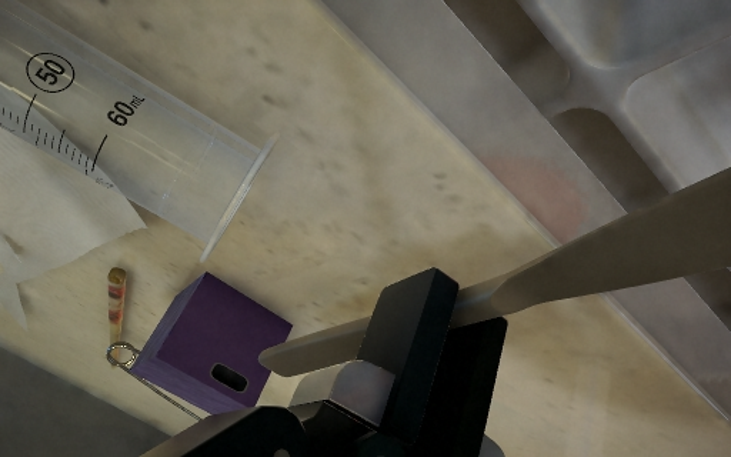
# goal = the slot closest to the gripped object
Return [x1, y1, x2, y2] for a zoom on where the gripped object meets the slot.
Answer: [180, 257, 380, 457]
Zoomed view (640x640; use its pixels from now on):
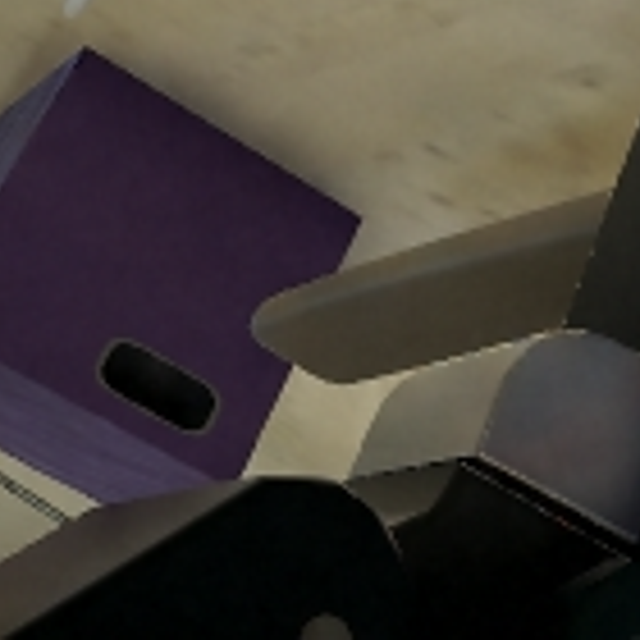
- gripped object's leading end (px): (295, 345)
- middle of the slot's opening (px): (159, 387)
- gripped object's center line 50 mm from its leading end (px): (511, 279)
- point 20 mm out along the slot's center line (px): (218, 370)
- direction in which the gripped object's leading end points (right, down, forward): [-0.54, 0.32, 0.78]
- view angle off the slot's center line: 20.5°
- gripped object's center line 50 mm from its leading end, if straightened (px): (513, 281)
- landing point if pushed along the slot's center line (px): (198, 374)

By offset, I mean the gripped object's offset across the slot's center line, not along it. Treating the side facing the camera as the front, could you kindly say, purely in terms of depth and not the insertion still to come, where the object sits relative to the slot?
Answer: Behind it
